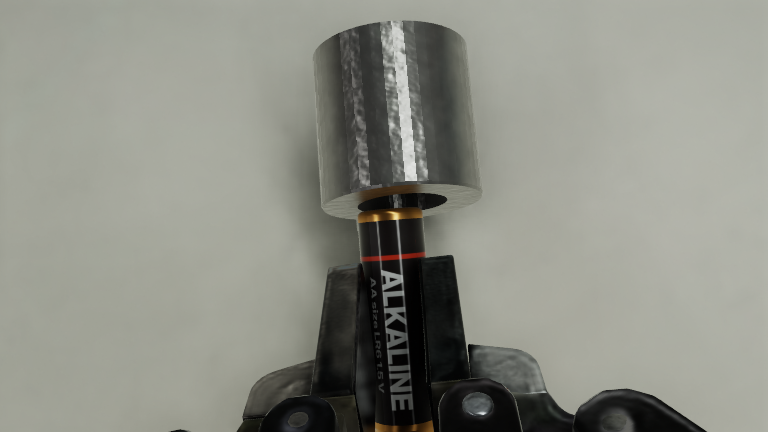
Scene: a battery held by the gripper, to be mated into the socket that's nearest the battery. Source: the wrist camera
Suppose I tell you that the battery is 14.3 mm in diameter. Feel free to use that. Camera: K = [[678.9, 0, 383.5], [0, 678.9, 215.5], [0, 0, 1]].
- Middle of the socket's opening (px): (402, 203)
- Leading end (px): (389, 209)
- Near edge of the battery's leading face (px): (389, 208)
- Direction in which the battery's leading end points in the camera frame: [-0.08, -1.00, 0.03]
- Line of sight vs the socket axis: 78°
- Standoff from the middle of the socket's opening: 1 mm
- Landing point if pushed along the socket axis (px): (389, 203)
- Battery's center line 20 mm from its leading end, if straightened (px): (397, 303)

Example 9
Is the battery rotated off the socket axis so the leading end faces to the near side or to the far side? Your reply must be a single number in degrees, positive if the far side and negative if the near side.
-10

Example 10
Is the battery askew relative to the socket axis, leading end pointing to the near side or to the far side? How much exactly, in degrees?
10° to the near side
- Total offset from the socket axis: 3 mm
